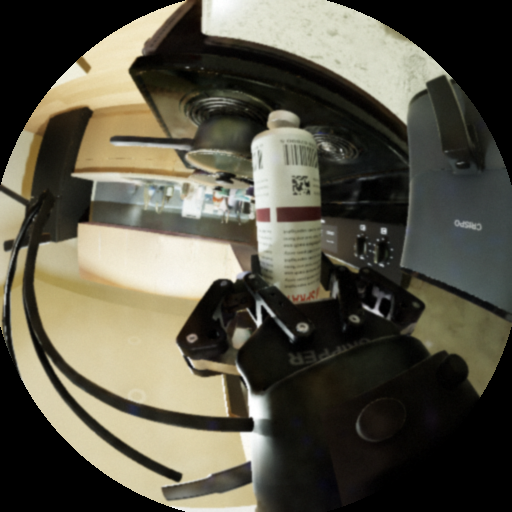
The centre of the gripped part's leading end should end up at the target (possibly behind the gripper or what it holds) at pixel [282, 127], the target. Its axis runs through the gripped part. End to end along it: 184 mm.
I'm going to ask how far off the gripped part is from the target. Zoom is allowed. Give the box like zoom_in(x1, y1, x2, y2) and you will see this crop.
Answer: zoom_in(180, 60, 370, 250)
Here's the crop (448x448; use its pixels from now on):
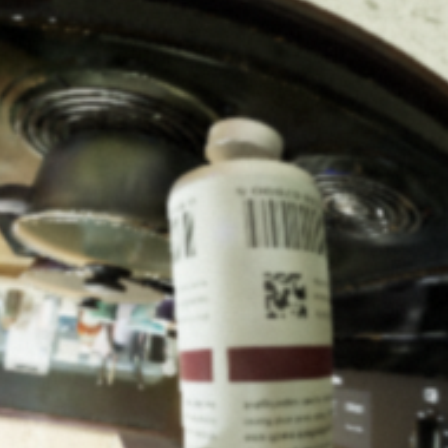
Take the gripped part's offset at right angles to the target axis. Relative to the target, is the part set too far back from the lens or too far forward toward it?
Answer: Too far back from the lens, 4.5 mm.
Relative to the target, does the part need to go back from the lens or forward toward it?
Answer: Forward toward the lens, 4.5 mm.
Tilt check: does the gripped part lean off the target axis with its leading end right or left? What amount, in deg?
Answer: left, 14 degrees
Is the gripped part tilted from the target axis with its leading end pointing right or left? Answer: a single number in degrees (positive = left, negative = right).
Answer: +14
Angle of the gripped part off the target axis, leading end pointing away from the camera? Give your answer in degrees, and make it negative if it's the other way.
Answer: -4
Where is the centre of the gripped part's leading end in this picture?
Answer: (243, 186)
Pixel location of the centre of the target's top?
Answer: (242, 160)
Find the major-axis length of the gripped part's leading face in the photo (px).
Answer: 143 px
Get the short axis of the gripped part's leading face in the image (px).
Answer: 50 px
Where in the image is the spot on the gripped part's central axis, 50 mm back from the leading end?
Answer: (254, 321)
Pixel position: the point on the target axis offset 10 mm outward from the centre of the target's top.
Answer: (237, 183)
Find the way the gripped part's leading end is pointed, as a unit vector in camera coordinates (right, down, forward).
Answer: [-0.07, -0.97, -0.25]
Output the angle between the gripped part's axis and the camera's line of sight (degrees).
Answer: 69 degrees
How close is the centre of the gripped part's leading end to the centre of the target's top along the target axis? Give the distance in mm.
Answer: 8.5 mm
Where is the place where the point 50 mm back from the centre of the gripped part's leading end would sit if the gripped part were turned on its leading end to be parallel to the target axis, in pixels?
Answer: (218, 317)
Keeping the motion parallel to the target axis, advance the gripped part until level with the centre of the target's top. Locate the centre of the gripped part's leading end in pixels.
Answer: (246, 167)
